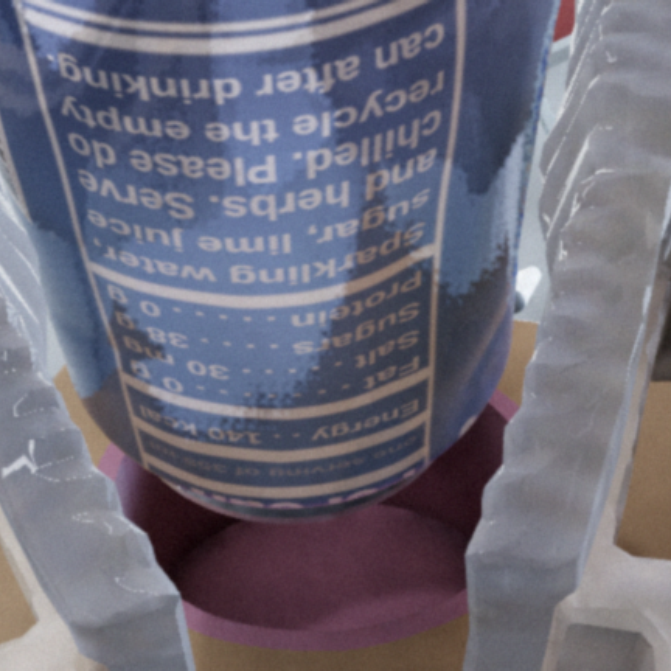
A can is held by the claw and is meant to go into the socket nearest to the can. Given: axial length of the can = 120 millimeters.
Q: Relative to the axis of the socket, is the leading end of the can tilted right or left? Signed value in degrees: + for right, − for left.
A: 0

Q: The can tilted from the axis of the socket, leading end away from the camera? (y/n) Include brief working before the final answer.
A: If it were straight, the can would be seen about 54° from end-on
It's seen about 35° from end-on
Its tail end leans 54 - 35 = 19° towards the camera, so its leading end points away from the camera
Final answer: yes
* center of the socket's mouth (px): (319, 474)
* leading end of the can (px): (291, 369)
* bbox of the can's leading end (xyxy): [116, 236, 467, 524]
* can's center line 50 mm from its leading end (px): (270, 140)
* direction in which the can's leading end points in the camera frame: [0.07, 0.59, 0.80]
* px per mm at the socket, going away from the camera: 4.0
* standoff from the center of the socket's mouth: 21.8 mm
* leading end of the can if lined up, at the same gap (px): (310, 367)
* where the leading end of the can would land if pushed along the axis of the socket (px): (301, 475)
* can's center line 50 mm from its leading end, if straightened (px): (262, 68)
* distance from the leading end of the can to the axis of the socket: 3.0 mm
